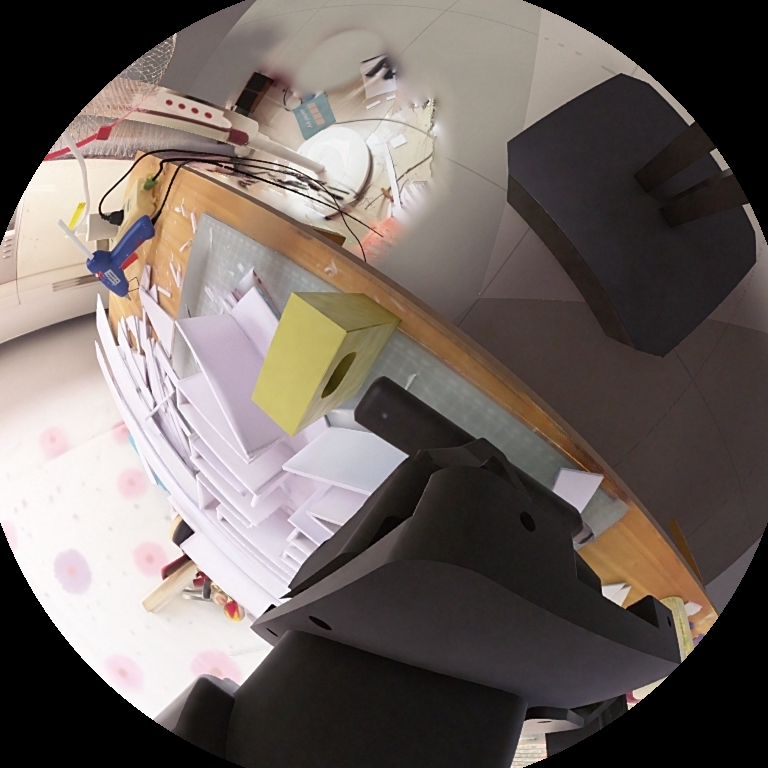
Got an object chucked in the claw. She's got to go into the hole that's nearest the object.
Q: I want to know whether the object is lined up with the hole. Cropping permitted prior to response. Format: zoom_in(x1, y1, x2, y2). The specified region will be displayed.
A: zoom_in(260, 330, 450, 520)
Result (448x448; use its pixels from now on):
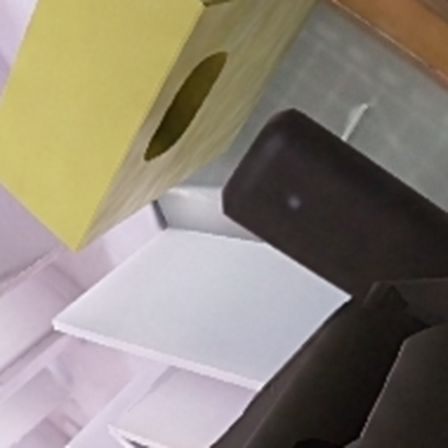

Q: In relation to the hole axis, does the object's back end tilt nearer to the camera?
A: No

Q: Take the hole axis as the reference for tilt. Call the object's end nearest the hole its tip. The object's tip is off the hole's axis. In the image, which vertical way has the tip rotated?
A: Down

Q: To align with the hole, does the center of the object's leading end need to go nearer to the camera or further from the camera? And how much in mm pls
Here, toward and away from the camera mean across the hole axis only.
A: Further, 5 mm

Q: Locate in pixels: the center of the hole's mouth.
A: (185, 107)

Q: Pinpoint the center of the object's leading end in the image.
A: (246, 153)

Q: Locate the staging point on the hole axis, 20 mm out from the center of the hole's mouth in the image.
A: (264, 169)

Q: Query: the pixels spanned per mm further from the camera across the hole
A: 1.4

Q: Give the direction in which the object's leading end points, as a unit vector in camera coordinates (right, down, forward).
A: [-0.83, -0.56, 0.00]

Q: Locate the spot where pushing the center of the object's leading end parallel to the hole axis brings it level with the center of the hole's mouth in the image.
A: (180, 101)

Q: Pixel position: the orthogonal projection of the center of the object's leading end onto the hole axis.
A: (249, 157)
